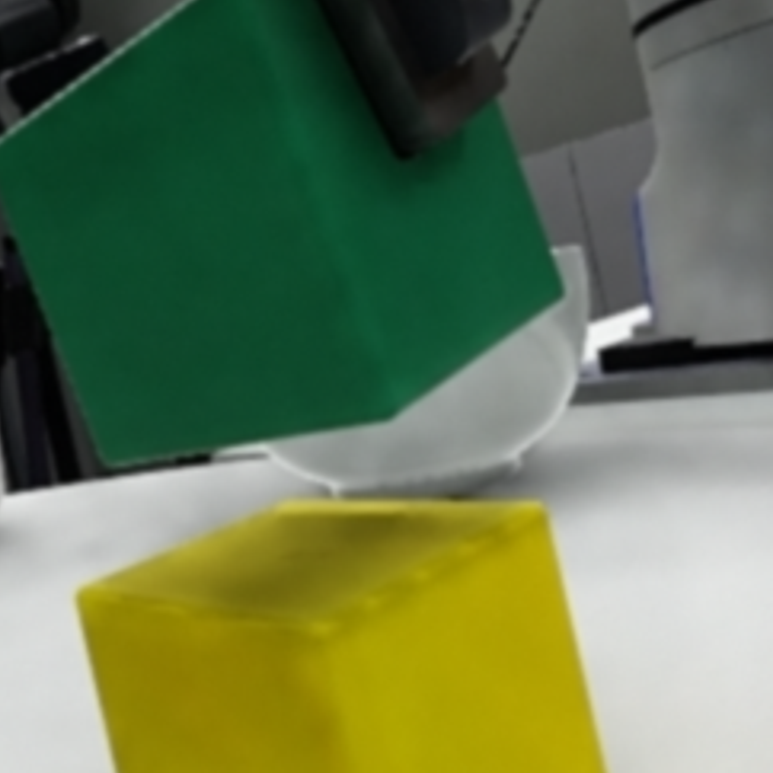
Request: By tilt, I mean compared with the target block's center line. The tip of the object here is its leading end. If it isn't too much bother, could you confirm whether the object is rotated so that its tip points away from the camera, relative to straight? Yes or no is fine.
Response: Yes
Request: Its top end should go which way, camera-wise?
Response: Away from the camera.
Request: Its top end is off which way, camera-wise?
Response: Toward the camera.
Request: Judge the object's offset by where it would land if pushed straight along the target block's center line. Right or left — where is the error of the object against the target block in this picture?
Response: Right
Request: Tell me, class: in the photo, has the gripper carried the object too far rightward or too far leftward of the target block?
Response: It has carried it too far rightward.
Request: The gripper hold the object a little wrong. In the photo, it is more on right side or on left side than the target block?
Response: Right side
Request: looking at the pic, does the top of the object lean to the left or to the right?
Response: left
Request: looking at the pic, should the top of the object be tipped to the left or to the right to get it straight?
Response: right
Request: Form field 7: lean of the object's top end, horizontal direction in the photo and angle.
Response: Left, 7°
